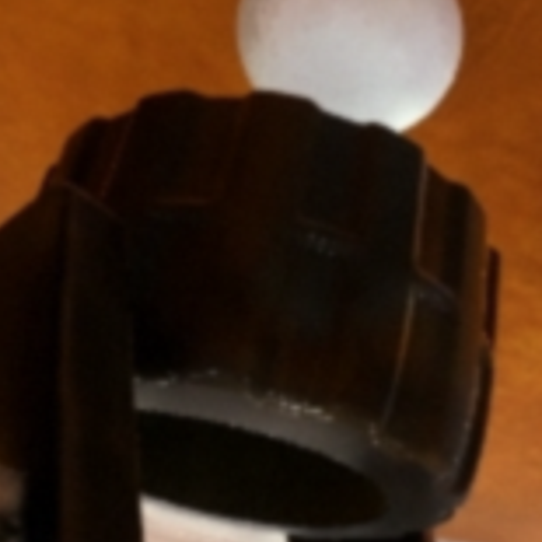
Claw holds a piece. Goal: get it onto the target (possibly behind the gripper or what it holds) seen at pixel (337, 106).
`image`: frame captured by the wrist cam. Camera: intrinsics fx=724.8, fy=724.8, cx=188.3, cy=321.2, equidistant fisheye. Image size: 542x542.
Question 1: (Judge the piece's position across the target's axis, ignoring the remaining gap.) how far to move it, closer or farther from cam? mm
closer, 4.2 mm

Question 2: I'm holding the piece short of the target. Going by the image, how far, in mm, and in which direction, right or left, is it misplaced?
5.6 mm, left

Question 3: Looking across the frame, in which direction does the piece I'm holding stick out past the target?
To the left.
